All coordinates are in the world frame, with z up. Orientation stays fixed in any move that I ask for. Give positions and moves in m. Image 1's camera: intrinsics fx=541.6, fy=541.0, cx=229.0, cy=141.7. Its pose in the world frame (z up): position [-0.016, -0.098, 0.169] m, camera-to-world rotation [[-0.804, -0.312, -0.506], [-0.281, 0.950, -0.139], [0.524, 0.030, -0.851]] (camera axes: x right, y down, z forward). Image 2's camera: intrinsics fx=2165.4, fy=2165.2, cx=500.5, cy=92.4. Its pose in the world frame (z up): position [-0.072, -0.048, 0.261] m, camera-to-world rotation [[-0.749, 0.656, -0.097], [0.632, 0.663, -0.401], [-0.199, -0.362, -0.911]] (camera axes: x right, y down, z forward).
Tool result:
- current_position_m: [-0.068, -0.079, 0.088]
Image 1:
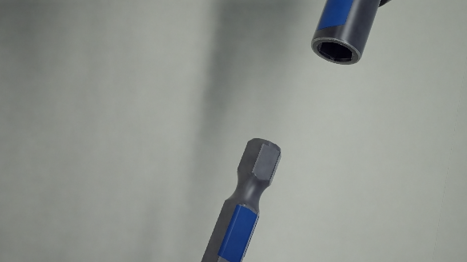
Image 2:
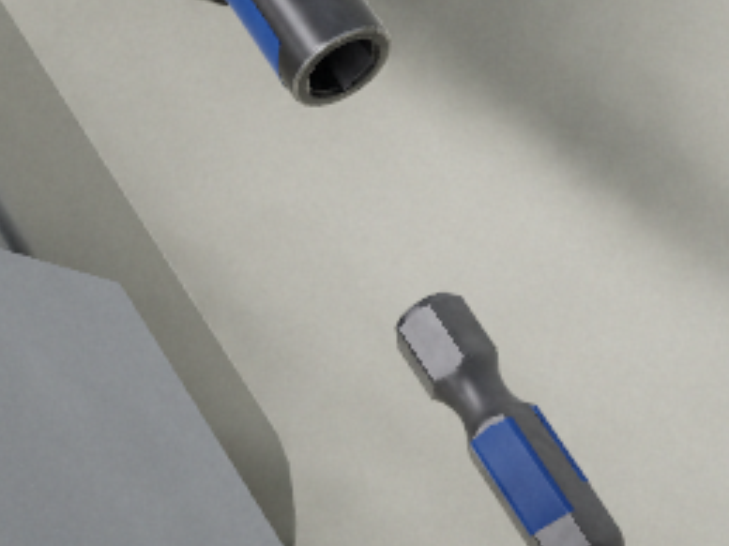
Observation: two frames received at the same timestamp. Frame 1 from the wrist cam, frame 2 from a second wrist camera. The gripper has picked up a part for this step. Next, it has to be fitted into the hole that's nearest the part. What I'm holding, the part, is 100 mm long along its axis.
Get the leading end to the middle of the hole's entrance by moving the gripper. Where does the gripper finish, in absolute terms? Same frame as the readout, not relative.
[-0.077, -0.101, 0.089]
